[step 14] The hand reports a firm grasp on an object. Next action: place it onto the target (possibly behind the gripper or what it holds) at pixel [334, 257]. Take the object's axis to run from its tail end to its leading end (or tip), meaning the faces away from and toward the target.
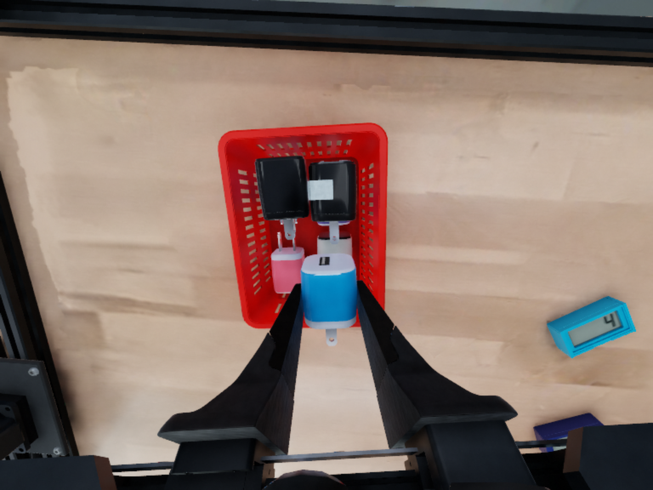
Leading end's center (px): x=329, y=277
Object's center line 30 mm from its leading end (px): x=329, y=301
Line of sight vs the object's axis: 25.2°
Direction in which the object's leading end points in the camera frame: [0.02, -0.30, 0.95]
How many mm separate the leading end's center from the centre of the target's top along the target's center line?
Hard to tell at this size: probably 24 to 43 mm. A closer look would settle it.
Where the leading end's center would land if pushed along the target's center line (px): x=330, y=258
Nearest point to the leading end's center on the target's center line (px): x=334, y=276
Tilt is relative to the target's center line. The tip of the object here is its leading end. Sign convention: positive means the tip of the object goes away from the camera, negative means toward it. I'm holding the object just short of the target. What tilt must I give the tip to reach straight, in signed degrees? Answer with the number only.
3.0
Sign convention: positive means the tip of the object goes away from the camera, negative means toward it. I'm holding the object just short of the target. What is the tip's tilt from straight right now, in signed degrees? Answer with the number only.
-3.0
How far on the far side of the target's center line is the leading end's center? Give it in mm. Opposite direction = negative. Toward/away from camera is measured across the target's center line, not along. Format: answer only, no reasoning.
+1
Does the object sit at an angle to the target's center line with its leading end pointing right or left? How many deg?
Left, 1.1°
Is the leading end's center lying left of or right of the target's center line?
Left
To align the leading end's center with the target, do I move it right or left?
Right
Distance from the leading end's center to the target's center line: 3 mm
